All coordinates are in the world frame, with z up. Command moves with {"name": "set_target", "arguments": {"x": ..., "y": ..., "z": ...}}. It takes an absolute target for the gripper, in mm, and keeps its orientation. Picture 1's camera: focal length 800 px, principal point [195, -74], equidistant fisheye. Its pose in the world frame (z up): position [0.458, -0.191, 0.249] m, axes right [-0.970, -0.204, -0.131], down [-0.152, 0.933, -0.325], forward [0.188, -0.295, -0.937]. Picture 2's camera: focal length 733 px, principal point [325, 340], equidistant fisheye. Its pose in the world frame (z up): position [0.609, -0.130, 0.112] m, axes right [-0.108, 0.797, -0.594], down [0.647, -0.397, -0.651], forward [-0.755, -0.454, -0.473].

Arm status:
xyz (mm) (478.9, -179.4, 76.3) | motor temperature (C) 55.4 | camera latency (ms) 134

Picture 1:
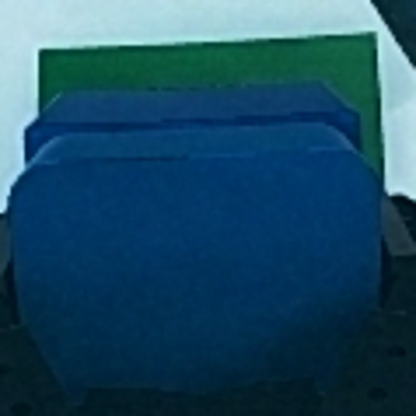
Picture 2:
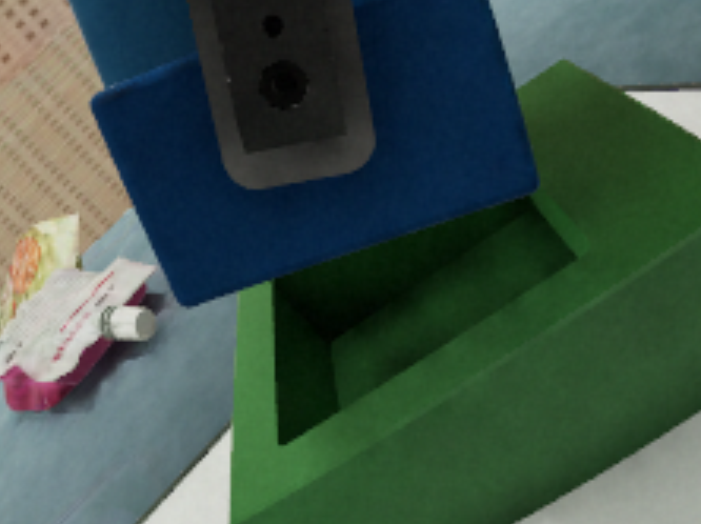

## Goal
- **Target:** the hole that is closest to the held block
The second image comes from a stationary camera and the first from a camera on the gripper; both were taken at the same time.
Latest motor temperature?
55.4 C
